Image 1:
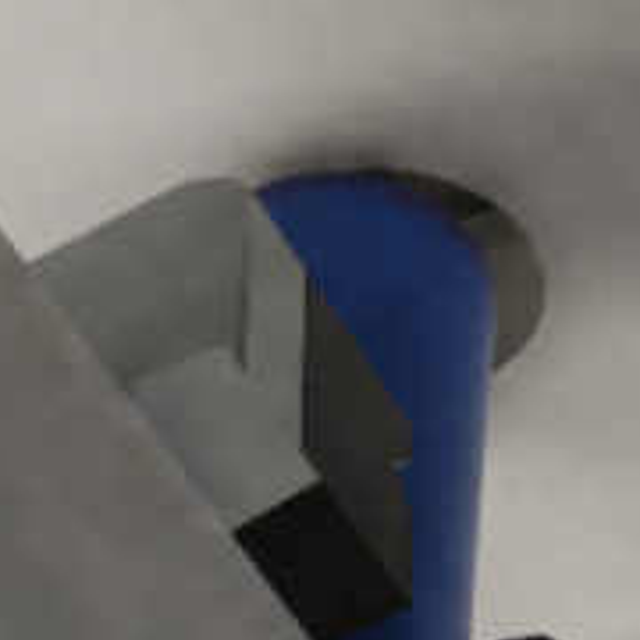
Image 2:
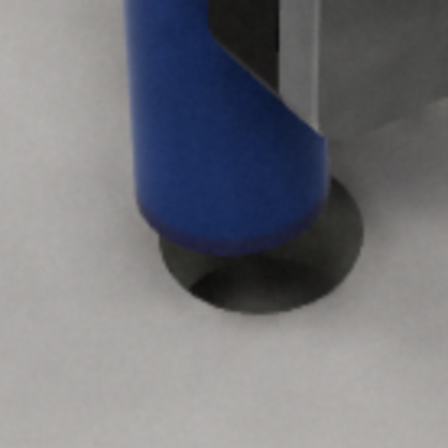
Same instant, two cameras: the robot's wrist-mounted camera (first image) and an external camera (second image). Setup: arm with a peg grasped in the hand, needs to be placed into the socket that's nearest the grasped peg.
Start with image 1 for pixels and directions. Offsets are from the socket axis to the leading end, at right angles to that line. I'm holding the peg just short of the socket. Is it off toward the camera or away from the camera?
It's off toward the camera.

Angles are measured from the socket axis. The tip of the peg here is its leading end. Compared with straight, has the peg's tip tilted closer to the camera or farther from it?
Farther from the camera.

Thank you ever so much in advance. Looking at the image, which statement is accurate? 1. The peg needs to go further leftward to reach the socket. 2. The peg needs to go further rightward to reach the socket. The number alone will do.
2

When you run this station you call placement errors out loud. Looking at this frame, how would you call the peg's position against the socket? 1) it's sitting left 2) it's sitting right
1
